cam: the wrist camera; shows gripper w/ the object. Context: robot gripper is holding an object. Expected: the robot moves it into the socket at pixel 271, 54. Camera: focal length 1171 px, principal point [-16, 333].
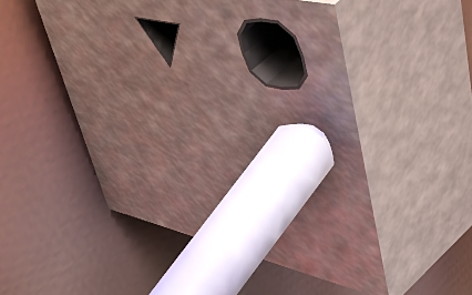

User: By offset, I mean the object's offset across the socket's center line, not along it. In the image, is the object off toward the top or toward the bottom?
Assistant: Bottom
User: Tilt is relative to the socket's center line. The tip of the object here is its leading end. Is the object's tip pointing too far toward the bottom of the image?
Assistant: No
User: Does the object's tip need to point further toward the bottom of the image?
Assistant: Yes
